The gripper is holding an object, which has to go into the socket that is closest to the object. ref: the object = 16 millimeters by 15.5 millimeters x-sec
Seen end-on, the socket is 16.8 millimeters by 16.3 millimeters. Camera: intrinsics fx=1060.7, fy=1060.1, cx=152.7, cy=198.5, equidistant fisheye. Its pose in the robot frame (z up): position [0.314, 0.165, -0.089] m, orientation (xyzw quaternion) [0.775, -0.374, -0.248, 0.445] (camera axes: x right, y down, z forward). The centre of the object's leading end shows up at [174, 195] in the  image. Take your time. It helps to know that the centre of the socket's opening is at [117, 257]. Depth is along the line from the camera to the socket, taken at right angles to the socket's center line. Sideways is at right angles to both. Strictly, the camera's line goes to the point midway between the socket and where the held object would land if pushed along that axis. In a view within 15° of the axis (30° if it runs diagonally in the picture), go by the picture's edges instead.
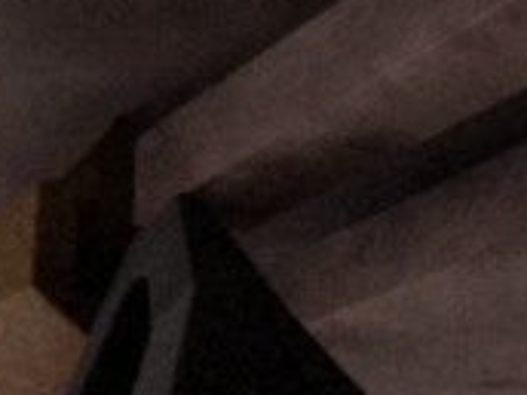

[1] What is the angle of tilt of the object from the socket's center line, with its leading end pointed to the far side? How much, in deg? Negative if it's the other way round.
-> -0.3

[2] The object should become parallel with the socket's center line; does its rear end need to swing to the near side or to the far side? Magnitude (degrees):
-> near side, 0.3°

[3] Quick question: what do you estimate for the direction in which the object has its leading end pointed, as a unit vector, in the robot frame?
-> [-1.00, 0.00, 0.00]

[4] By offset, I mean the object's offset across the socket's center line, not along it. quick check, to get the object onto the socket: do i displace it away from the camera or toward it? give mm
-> toward the camera, 5.8 mm

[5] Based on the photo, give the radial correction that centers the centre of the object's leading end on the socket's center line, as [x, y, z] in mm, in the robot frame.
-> [0.0, 1.5, 7.0]

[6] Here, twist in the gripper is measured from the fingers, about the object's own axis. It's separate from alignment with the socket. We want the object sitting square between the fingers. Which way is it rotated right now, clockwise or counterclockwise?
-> Right now it's rotated counterclockwise, by 10.8°.

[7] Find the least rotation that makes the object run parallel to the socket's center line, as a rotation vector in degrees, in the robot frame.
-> [0, 0, 0]

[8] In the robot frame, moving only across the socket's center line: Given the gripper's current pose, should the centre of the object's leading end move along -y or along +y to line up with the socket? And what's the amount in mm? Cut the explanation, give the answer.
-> +y, 1.5 mm

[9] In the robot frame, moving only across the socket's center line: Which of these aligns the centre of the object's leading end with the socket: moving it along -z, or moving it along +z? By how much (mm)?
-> +z, 7.0 mm
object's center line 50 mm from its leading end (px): [408, 55]
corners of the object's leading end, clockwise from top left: [135, 138], [212, 168], [212, 252], [132, 224]
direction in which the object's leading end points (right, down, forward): [-0.60, 0.36, 0.71]
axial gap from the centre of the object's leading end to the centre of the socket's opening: 13.0 mm
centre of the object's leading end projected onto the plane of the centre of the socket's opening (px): [127, 223]
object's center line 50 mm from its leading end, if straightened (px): [407, 56]
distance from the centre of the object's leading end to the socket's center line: 7.1 mm
